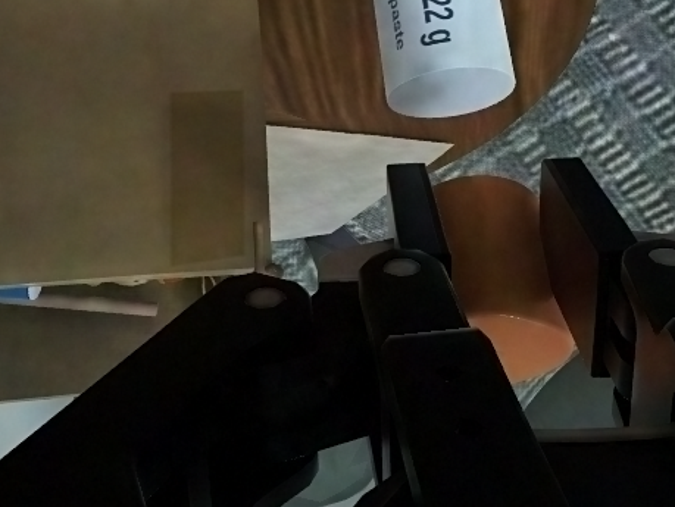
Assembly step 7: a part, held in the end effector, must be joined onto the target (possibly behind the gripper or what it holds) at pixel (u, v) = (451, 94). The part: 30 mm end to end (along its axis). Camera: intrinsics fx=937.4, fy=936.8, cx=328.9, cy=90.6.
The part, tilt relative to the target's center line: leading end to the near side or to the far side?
far side
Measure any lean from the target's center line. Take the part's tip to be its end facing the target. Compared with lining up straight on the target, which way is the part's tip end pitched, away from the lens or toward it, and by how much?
Away from the lens, 22.5°
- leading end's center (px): [470, 219]
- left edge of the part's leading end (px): [401, 229]
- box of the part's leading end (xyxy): [401, 174, 541, 259]
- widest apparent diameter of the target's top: 129 px
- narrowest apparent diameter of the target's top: 47 px
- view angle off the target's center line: 68.4 degrees
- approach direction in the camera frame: [-0.10, -0.92, 0.39]
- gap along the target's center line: 27 mm
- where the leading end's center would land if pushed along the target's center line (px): [451, 94]
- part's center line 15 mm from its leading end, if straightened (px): [482, 295]
